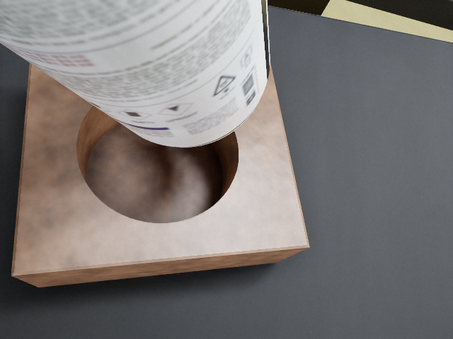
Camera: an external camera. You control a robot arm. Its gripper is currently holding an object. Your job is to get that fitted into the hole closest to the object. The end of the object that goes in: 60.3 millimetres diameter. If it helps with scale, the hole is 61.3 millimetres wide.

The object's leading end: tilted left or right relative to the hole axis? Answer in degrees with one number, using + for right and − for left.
+19
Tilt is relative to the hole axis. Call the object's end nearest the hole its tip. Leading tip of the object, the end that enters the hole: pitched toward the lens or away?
Away
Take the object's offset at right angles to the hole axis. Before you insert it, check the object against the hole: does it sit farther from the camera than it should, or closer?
Farther
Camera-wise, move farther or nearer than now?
Nearer
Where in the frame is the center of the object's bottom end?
[188, 71]
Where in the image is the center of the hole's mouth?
[161, 145]
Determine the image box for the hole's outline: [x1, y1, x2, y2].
[76, 79, 238, 223]
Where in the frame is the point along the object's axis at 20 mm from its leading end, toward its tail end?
[173, 44]
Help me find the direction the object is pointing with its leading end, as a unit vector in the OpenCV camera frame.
[0.14, 0.16, 0.98]
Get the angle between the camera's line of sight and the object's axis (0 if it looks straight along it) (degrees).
28
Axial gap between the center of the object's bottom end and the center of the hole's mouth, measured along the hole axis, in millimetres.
17.4 mm
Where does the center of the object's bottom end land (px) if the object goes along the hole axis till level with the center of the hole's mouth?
[183, 97]
